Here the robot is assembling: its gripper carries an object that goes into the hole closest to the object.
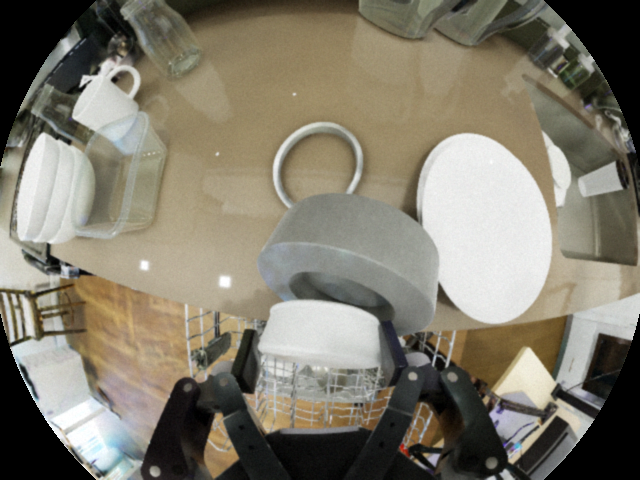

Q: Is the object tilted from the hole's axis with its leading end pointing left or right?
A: left
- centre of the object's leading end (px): x=324, y=318
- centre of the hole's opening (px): x=339, y=303
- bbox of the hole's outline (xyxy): [288, 271, 394, 326]
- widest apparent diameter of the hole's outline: 112 px
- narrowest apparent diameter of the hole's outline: 42 px
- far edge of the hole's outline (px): x=333, y=318
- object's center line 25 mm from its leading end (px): x=319, y=356
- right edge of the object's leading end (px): x=375, y=324
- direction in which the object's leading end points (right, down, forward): [0.13, -0.79, 0.59]
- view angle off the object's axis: 73°
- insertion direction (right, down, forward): [0.36, -0.75, 0.56]
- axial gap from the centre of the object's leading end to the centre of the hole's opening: 13.0 mm
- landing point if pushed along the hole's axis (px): x=331, y=300
